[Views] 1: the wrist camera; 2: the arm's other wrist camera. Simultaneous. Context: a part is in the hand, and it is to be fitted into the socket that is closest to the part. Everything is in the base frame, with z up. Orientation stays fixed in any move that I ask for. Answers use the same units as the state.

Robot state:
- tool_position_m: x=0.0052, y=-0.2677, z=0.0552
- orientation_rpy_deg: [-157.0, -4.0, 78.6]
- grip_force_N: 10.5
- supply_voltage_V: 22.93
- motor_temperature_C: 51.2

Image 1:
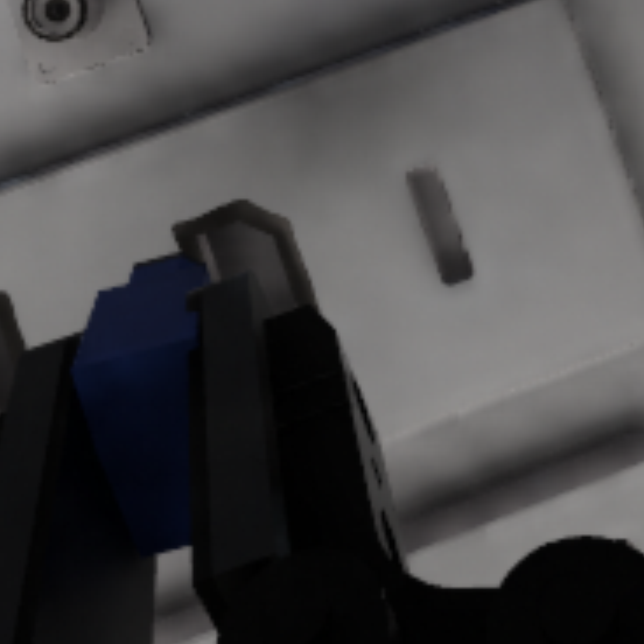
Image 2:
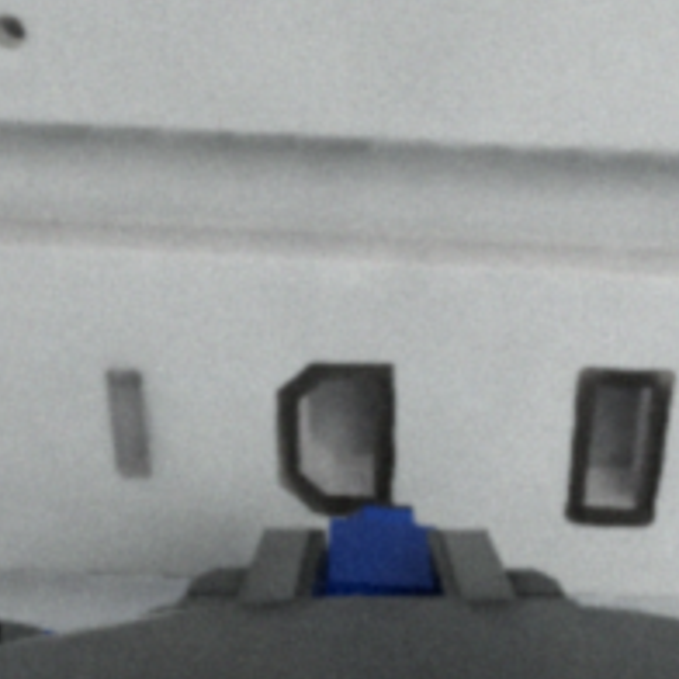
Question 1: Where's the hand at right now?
x=0.0052, y=-0.2677, z=0.0552
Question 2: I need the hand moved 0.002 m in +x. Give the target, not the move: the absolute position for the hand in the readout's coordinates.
x=0.0072, y=-0.2677, z=0.0552
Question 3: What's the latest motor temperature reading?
51.2 C
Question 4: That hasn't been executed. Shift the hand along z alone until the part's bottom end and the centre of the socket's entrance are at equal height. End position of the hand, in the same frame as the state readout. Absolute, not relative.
x=0.0052, y=-0.2677, z=0.0342
